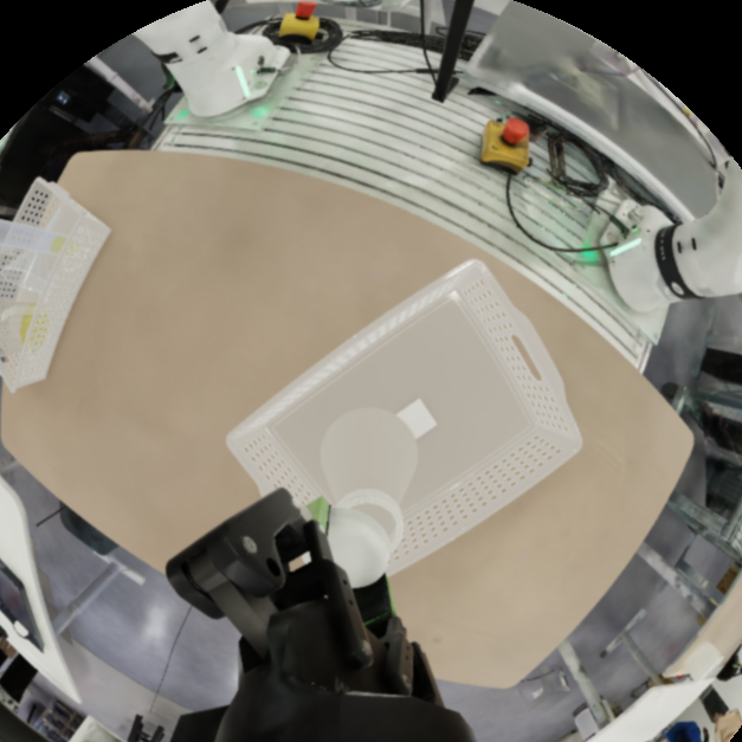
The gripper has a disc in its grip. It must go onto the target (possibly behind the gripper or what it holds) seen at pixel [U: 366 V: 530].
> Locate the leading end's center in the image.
(347, 543)
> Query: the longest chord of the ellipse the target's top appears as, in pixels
74 px
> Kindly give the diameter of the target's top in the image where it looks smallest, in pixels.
62 px
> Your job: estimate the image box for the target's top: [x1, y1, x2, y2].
[330, 498, 403, 560]
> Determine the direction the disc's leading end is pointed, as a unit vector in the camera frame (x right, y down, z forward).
[0.21, -0.39, 0.90]
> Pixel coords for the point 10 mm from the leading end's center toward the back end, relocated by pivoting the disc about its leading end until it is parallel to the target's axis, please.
(346, 552)
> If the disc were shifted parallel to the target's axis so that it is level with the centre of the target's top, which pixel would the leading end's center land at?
(348, 536)
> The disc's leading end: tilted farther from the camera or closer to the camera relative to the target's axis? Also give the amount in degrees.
closer, 8.2 deg
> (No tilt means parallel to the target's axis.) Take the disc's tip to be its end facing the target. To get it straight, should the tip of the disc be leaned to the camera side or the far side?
Lean it 8.2° to the far side.
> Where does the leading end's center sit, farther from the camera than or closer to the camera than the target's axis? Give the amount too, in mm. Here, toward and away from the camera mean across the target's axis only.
farther, 5.2 mm
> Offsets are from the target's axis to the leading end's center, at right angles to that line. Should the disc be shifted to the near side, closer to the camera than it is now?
Yes
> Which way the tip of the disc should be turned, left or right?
It should be turned to the left.
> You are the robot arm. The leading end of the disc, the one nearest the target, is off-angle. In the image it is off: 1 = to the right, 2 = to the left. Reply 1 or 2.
1
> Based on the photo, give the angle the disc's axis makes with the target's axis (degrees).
12.4 deg
